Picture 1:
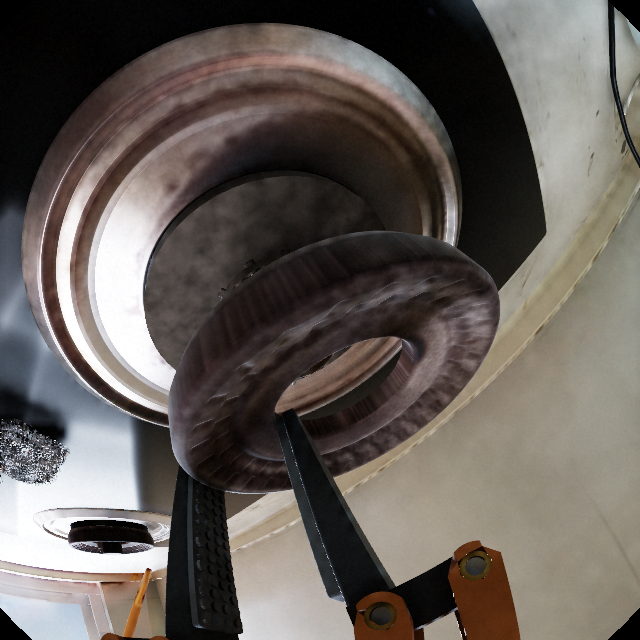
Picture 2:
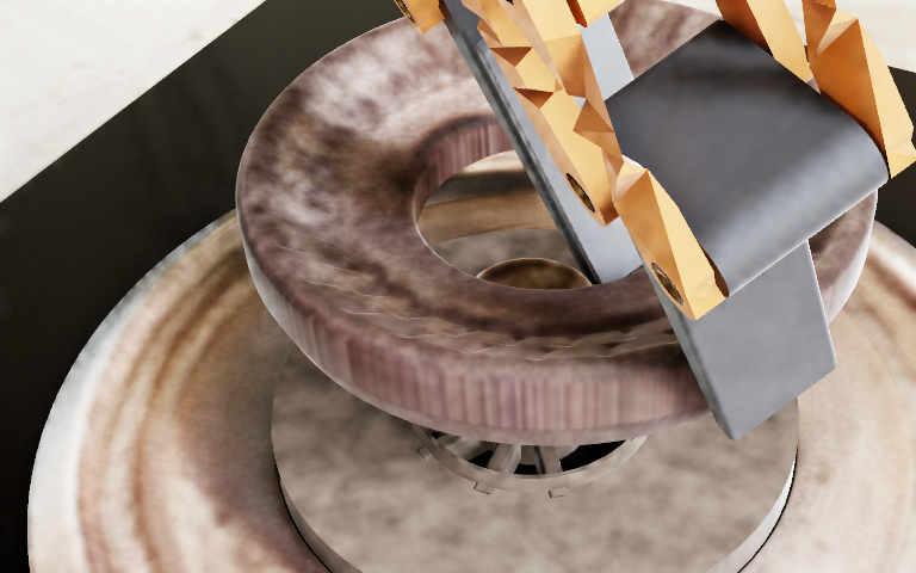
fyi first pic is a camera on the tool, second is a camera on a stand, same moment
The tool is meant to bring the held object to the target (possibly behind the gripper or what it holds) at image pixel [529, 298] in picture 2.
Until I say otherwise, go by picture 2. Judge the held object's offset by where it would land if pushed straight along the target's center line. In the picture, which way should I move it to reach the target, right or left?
left

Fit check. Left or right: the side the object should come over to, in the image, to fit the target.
Left

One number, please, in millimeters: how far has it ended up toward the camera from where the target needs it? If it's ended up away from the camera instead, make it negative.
-12 mm
